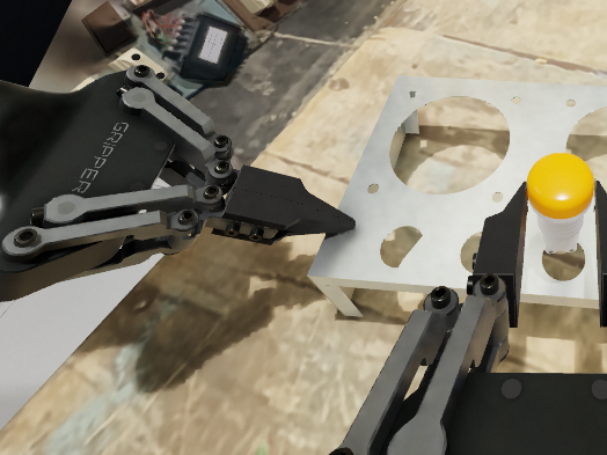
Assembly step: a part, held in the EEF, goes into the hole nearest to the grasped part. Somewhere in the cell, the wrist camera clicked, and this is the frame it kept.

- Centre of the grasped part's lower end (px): (560, 242)
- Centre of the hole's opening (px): (563, 258)
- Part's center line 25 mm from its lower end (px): (560, 211)
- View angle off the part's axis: 30°
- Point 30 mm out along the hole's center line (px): (563, 228)
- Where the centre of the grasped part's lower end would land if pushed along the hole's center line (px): (560, 264)
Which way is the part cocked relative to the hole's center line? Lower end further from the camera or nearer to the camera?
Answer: Nearer
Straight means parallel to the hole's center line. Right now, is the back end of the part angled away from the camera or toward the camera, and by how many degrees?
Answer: Away from the camera, 4 degrees
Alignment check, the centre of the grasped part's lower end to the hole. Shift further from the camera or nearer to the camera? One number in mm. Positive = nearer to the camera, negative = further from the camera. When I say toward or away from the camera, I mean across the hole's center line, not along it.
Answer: -2.7
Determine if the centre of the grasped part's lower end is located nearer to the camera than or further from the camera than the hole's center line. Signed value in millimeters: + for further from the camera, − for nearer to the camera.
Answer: -2.7
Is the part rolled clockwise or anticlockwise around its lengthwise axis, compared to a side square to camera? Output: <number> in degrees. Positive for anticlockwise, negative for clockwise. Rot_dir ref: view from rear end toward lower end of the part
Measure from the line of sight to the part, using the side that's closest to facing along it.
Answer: 5
